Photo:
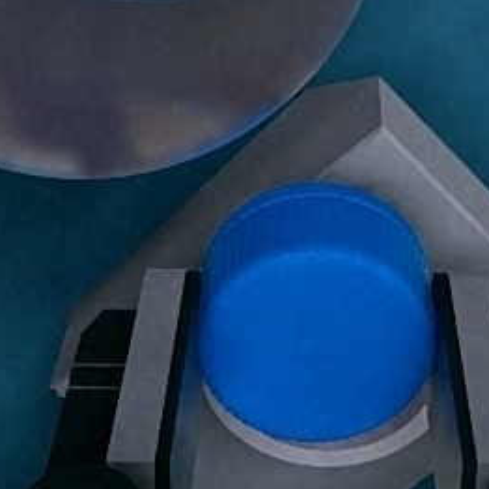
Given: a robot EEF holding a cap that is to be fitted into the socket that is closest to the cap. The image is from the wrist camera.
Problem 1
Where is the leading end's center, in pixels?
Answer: (315, 280)

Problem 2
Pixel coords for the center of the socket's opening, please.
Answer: (329, 363)

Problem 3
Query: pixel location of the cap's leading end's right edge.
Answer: (428, 279)

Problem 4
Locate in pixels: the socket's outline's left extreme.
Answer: (218, 363)

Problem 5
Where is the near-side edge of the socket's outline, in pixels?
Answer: (330, 270)

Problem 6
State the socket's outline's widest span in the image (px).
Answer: 220 px

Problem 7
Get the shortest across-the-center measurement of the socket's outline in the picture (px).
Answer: 179 px

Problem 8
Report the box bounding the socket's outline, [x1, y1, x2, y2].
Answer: [219, 271, 438, 450]

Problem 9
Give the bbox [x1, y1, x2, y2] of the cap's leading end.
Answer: [201, 181, 428, 372]

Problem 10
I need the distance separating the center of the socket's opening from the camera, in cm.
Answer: 20.3 cm

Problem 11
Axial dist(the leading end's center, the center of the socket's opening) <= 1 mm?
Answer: No

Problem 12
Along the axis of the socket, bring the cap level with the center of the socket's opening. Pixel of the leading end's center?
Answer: (315, 264)

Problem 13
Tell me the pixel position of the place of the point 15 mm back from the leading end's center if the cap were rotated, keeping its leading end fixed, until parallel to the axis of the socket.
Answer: (314, 345)

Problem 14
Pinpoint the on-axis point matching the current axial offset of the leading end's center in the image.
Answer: (329, 381)

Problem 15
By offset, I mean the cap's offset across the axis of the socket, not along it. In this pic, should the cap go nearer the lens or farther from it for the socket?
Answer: Farther

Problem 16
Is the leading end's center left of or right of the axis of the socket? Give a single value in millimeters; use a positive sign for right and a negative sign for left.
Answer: -2.1

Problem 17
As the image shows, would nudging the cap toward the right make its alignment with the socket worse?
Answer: No
